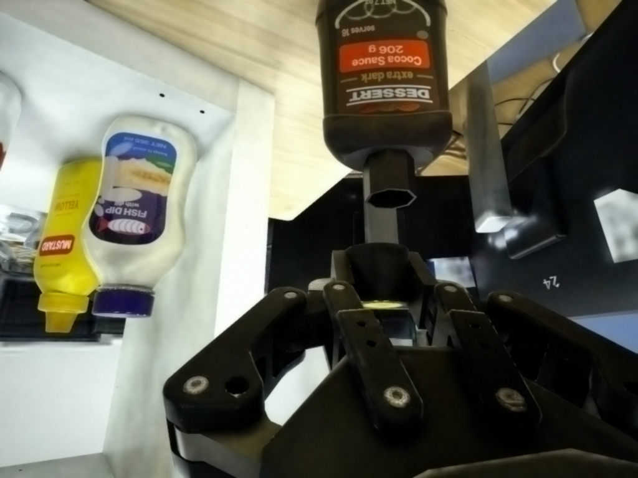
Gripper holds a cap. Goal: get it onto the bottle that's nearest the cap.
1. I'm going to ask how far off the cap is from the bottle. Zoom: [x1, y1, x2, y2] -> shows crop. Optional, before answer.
[270, 160, 450, 340]
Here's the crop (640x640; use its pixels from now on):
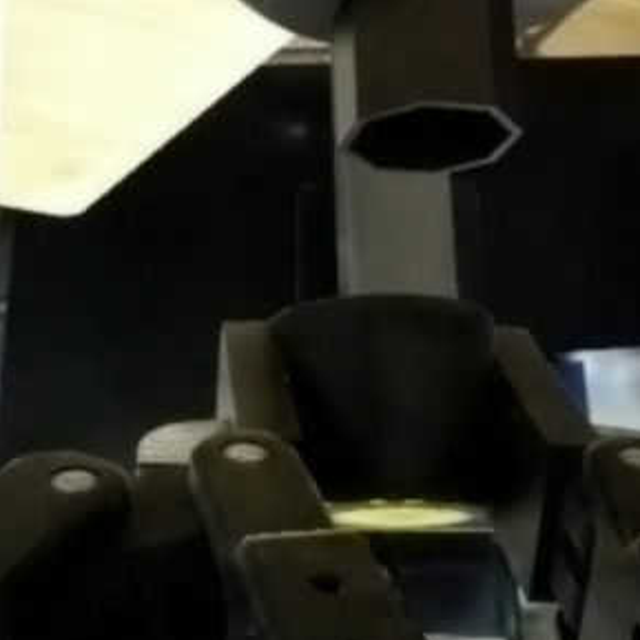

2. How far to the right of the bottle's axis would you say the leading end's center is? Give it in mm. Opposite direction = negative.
-9

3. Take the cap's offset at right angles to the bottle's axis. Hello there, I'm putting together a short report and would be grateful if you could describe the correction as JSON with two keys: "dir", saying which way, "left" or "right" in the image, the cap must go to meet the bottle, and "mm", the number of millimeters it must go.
{"dir": "right", "mm": 9}

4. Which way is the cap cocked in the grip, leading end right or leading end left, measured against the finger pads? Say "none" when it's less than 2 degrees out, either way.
none

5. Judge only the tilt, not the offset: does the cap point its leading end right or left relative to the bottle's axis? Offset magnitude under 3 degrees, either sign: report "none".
none

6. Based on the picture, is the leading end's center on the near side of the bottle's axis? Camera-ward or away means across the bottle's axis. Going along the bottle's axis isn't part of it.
no

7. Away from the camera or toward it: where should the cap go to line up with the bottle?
Toward it

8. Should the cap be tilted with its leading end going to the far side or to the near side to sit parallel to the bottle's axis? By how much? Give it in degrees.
0 degrees

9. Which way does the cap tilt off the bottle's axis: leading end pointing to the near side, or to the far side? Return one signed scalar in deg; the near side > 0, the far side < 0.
0

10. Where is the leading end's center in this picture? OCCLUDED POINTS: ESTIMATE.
[377, 326]

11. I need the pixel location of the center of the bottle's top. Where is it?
[429, 140]

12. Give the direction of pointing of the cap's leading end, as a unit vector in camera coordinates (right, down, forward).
[0.01, -0.95, 0.31]

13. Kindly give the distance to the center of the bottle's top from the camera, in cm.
17.9 cm

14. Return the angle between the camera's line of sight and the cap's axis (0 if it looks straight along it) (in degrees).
74 degrees

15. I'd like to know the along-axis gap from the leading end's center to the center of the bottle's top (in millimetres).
27 mm

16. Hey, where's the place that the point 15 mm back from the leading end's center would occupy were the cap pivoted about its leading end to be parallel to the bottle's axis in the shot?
[381, 432]

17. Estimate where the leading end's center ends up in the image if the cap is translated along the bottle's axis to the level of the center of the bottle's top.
[370, 149]
